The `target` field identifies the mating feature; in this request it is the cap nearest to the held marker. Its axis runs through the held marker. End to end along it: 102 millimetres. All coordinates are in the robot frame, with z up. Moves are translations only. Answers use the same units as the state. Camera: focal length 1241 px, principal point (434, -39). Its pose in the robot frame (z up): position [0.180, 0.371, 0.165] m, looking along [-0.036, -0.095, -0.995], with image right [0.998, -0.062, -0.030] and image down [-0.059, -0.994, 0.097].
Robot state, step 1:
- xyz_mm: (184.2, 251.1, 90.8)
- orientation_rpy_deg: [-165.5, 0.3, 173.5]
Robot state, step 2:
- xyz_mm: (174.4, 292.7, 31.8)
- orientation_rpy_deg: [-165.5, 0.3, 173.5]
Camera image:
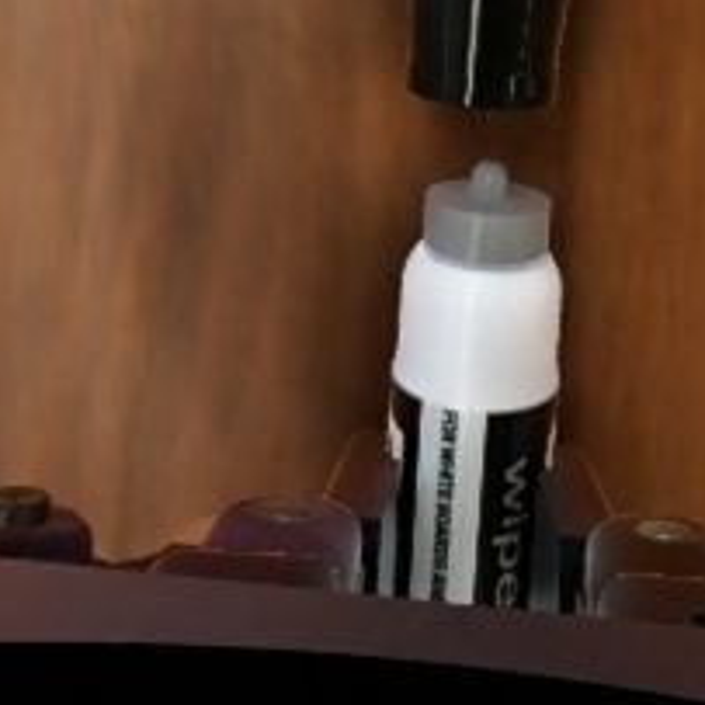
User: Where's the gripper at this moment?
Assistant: (174.4, 292.7, 31.8)
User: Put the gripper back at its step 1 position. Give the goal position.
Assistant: (184.2, 251.1, 90.8)
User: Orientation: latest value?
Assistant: [-165.5, 0.3, 173.5]
